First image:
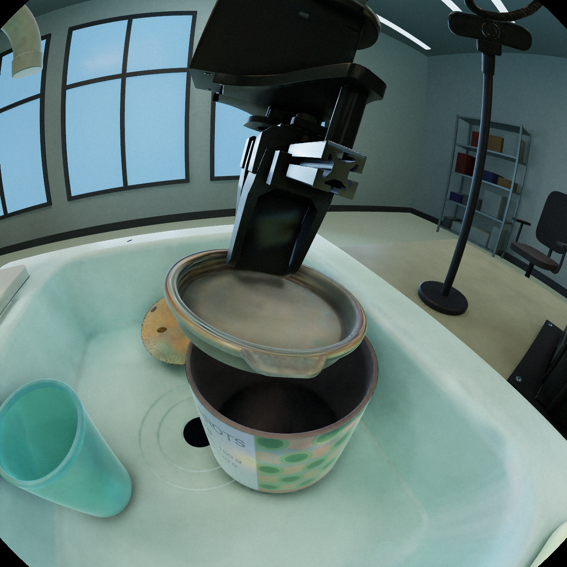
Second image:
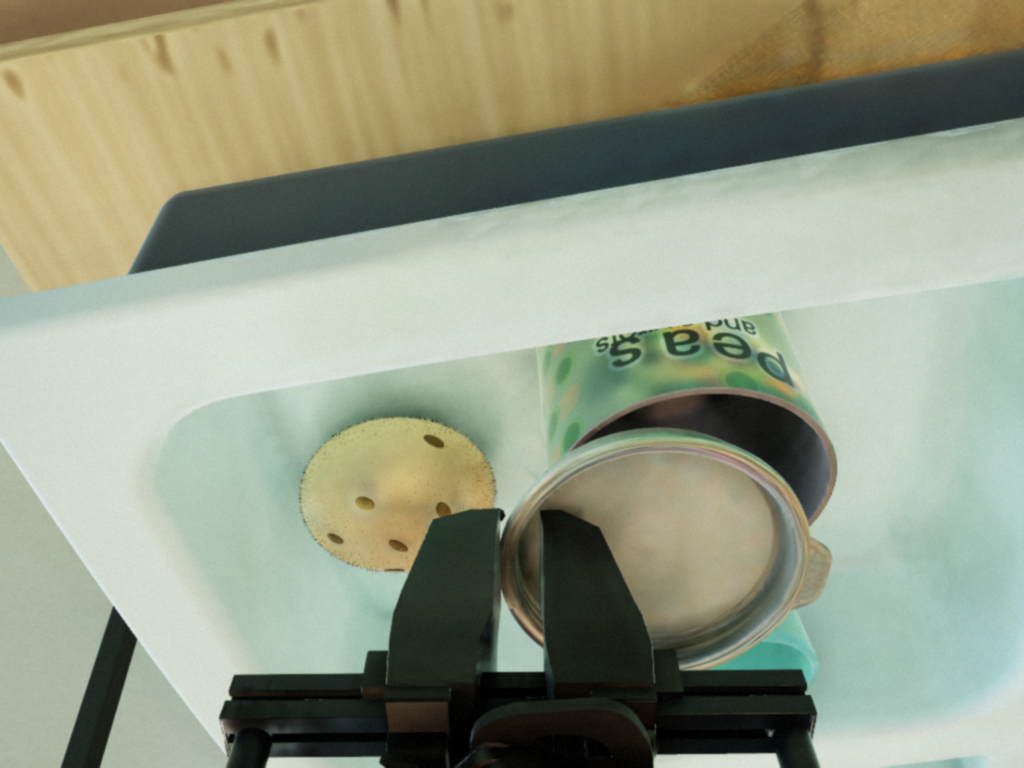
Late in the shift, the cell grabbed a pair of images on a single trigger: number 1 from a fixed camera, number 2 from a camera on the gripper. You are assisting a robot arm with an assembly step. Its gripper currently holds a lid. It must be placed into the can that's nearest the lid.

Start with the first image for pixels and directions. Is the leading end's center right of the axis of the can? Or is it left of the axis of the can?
Left
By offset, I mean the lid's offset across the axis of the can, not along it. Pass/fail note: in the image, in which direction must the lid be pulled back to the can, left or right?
Right
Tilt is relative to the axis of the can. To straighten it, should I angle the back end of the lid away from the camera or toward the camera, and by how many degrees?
Toward the camera, 5 degrees
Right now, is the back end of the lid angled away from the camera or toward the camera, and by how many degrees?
Away from the camera, 5 degrees
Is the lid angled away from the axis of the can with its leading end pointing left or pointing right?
Left
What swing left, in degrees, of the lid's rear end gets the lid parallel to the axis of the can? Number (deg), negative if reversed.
11
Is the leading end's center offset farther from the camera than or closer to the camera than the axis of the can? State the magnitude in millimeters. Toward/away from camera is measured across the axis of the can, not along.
Farther, 9.2 mm
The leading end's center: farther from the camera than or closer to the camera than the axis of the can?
Farther
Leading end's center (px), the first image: [263, 311]
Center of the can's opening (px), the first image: [283, 350]
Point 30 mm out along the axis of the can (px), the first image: [289, 267]
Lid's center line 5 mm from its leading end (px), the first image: [267, 298]
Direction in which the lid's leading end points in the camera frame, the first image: [-0.25, 0.88, 0.41]
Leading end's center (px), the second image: [648, 540]
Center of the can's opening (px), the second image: [692, 494]
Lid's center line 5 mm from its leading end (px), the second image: [651, 555]
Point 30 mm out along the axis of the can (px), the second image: [719, 609]
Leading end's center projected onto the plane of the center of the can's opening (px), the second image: [643, 509]
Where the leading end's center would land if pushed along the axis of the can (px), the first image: [263, 331]
